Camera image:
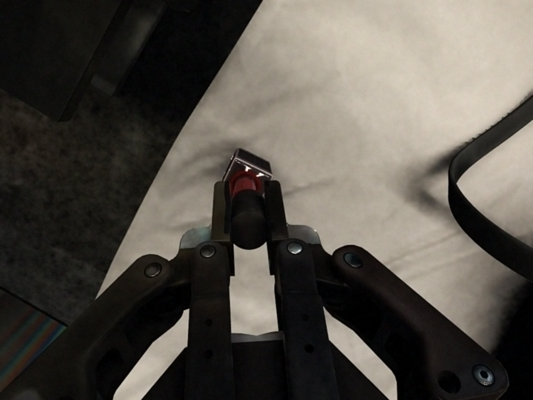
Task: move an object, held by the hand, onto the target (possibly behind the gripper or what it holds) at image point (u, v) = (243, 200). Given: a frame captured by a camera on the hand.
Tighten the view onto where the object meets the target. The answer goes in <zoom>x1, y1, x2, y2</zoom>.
<zoom>210, 160, 310, 260</zoom>
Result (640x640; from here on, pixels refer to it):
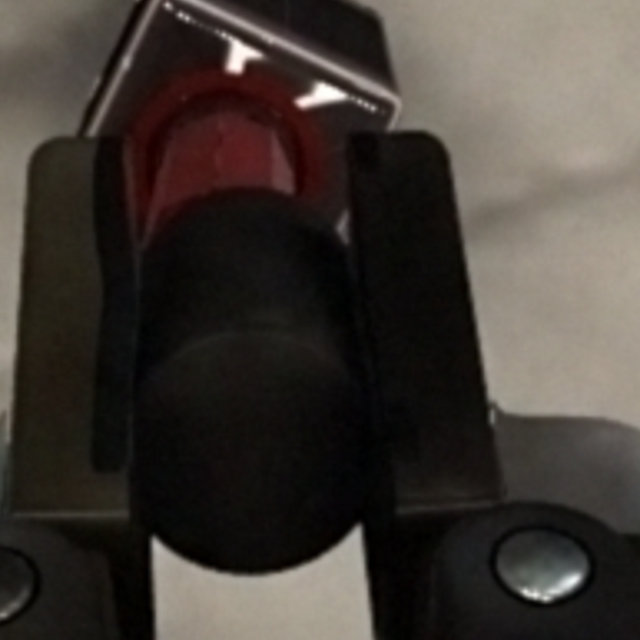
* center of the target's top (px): (216, 261)
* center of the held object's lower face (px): (247, 291)
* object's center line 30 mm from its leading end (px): (250, 427)
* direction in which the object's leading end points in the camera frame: [-0.05, -0.27, 0.96]
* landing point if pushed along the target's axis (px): (247, 238)

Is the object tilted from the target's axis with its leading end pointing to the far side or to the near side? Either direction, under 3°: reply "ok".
ok

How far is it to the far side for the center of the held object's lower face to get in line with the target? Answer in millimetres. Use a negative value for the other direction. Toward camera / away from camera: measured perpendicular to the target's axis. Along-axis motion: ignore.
2.1

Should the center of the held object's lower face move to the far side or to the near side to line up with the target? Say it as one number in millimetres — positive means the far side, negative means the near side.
2.1

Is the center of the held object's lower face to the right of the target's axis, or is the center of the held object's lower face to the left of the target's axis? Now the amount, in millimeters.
right, 2.5 mm

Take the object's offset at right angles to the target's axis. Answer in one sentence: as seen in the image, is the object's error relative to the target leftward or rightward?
Its error is rightward.
